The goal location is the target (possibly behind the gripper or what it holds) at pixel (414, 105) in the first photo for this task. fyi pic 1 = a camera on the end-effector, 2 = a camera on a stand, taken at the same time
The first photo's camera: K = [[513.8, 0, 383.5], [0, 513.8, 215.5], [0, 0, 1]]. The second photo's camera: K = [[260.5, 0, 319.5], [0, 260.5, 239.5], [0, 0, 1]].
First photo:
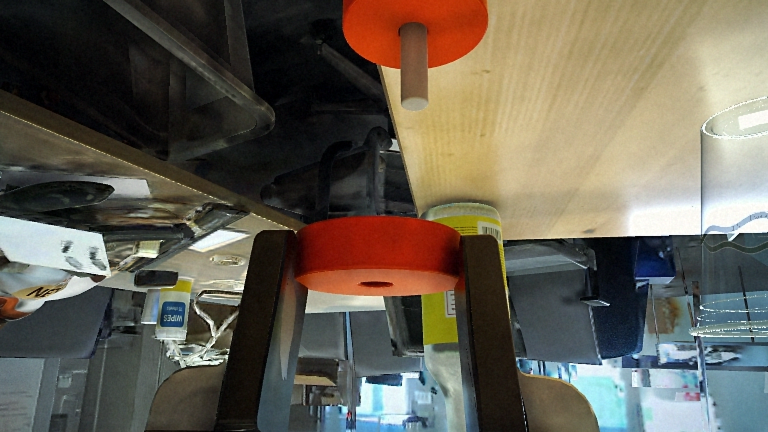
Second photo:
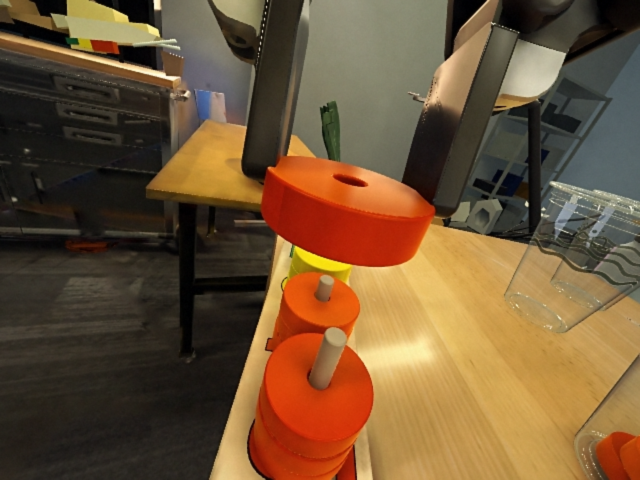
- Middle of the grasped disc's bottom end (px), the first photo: [378, 238]
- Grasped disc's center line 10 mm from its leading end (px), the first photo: [378, 283]
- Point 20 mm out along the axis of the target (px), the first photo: [416, 182]
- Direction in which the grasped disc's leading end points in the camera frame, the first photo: [0.01, -0.96, 0.29]
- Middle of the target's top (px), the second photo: [336, 335]
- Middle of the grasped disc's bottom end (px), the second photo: [339, 222]
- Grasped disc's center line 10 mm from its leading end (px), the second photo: [351, 181]
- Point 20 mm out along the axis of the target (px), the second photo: [357, 282]
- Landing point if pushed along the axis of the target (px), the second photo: [308, 323]
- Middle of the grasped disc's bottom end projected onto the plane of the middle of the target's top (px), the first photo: [379, 101]
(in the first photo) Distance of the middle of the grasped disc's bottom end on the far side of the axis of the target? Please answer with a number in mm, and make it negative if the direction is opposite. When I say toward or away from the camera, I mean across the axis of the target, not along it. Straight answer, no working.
-2.3
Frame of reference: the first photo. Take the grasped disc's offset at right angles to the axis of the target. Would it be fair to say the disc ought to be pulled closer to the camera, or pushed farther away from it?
pushed
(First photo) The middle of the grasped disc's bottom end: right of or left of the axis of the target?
Left
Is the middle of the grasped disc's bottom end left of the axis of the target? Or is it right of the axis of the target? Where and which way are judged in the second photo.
Left
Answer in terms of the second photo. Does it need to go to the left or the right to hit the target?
right
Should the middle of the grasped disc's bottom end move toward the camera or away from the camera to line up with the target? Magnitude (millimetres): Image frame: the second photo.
Toward, 0.3 mm
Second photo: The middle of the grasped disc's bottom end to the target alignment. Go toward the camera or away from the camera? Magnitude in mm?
Toward, 0.3 mm
